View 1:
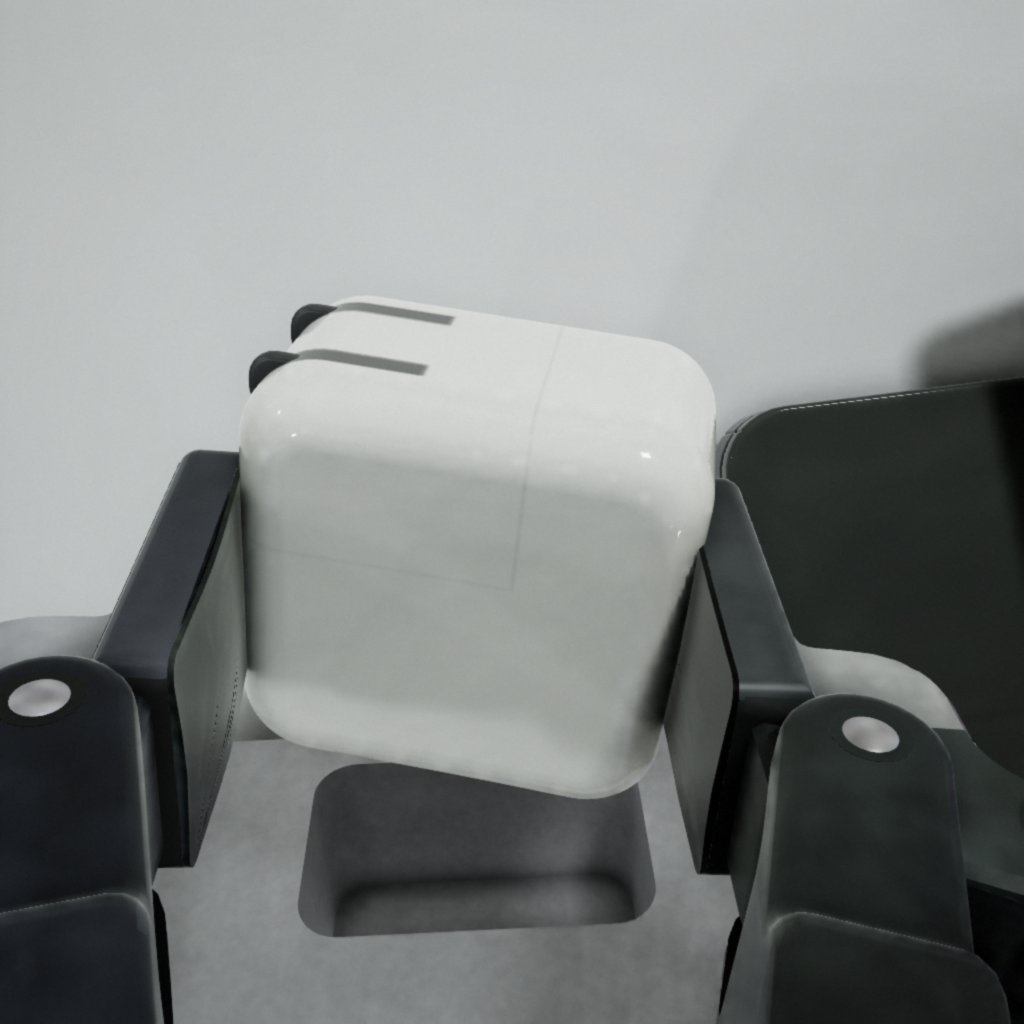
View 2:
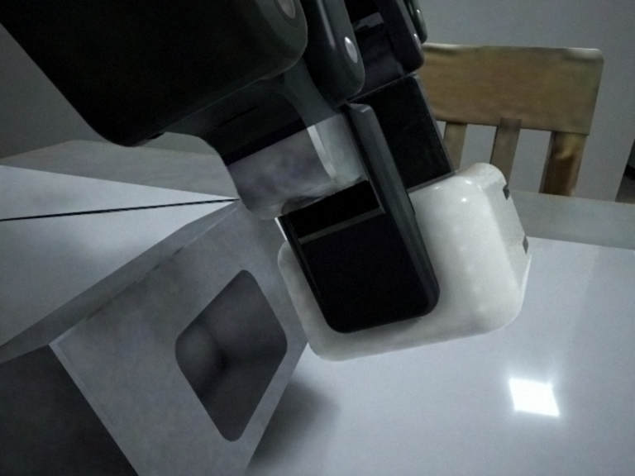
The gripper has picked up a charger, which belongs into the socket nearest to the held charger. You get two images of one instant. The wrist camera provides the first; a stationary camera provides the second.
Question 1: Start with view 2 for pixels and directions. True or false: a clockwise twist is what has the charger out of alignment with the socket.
True
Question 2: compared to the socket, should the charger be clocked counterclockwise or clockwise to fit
counterclockwise
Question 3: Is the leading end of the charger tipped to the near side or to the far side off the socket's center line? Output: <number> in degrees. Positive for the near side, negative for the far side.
-7
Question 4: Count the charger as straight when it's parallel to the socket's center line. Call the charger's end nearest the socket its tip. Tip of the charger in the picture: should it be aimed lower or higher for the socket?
lower
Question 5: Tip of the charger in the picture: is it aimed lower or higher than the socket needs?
higher
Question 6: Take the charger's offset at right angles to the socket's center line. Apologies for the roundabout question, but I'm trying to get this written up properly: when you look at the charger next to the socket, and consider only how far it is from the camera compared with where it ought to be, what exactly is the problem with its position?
It's too close to the camera
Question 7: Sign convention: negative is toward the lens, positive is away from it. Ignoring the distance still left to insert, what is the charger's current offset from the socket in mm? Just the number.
-3.0
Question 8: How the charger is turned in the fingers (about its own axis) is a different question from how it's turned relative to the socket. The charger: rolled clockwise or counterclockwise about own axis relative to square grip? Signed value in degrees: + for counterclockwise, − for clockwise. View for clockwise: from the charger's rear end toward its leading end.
-10
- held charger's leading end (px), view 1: (460, 706)
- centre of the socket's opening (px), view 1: (476, 837)
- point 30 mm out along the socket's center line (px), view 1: (465, 671)
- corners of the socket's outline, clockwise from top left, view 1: (318, 766), (632, 751), (662, 921), (292, 939)
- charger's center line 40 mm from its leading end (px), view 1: (492, 402)
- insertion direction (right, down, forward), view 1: [0.03, 0.85, 0.53]
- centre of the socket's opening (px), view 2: (240, 345)
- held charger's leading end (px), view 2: (327, 281)
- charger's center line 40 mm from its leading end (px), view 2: (486, 234)
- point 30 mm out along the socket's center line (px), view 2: (334, 315)
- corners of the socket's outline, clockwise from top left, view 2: (247, 263), (291, 343), (232, 452), (166, 347)
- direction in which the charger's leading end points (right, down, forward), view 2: [-0.82, 0.29, 0.49]
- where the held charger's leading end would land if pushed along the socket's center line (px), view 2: (225, 317)
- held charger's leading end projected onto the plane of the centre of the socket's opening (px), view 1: (474, 890)
